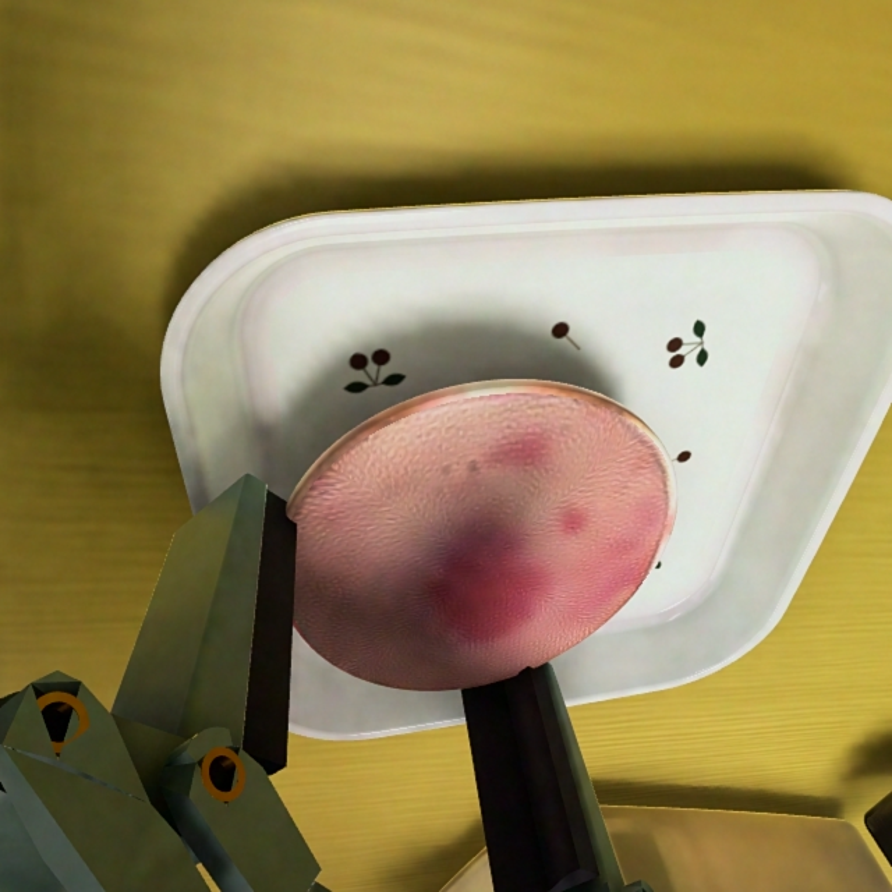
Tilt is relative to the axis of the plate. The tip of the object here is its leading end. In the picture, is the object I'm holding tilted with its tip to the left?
Yes
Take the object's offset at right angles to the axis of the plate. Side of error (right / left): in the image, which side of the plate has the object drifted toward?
Left
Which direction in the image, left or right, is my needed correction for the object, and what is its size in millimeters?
Right, 16.4 mm
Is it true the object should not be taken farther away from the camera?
No
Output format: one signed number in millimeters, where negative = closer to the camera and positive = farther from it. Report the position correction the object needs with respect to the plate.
10.4
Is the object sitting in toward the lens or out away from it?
in
